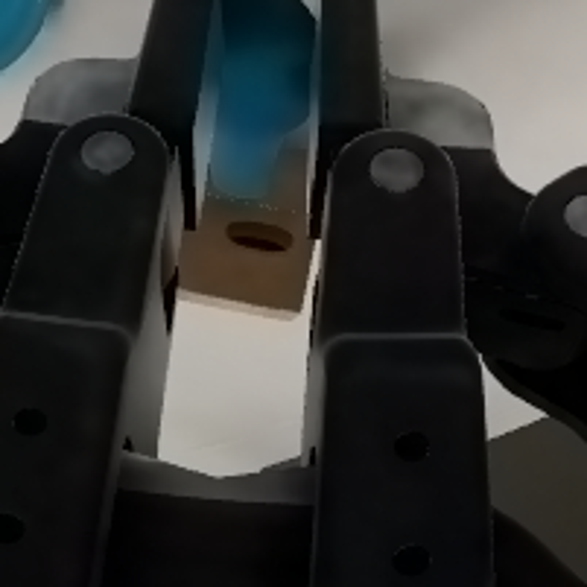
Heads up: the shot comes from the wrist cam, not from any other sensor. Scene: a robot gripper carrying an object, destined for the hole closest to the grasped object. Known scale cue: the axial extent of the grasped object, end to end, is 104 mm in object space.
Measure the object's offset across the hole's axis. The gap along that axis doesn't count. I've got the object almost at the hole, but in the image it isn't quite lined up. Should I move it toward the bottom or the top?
bottom
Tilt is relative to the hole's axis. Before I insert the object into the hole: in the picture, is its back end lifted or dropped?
Lifted
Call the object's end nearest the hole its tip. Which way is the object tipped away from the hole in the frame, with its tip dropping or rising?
dropping
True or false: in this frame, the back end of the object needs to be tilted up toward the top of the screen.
False
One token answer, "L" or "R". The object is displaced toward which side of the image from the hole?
L
